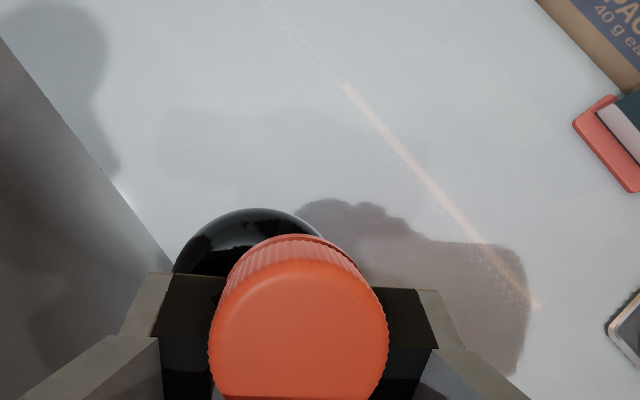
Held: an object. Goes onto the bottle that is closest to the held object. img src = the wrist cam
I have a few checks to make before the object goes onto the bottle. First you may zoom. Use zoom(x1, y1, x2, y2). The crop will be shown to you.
zoom(120, 30, 490, 400)
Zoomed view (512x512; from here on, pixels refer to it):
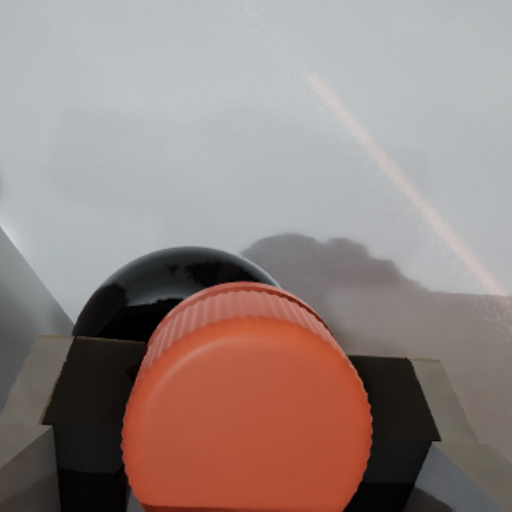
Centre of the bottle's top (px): (157, 376)
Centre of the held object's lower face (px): (241, 380)
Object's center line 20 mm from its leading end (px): (250, 439)
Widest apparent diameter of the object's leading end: 202 px
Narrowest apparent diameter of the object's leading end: 192 px
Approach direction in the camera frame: [-0.06, 0.18, 0.98]
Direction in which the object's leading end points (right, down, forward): [-0.11, -0.08, 0.99]

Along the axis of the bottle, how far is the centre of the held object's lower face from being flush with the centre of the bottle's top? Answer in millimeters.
Unclear from nearly end-on: about 1 to 12 mm. A side view would settle it.
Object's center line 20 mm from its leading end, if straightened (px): (241, 394)
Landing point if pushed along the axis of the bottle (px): (242, 377)

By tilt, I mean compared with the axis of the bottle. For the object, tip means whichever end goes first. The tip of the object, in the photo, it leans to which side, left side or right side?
left

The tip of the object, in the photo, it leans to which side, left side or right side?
left

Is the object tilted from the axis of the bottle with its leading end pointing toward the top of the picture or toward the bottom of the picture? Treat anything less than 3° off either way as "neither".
Up

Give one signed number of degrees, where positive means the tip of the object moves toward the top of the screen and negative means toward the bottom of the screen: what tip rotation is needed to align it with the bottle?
-15

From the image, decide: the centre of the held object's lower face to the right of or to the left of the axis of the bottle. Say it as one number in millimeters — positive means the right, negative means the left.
13.4

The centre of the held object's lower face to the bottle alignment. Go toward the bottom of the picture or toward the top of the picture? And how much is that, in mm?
Up, 0.2 mm

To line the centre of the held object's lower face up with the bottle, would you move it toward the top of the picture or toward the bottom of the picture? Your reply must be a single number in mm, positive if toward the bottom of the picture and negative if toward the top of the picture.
-0.2
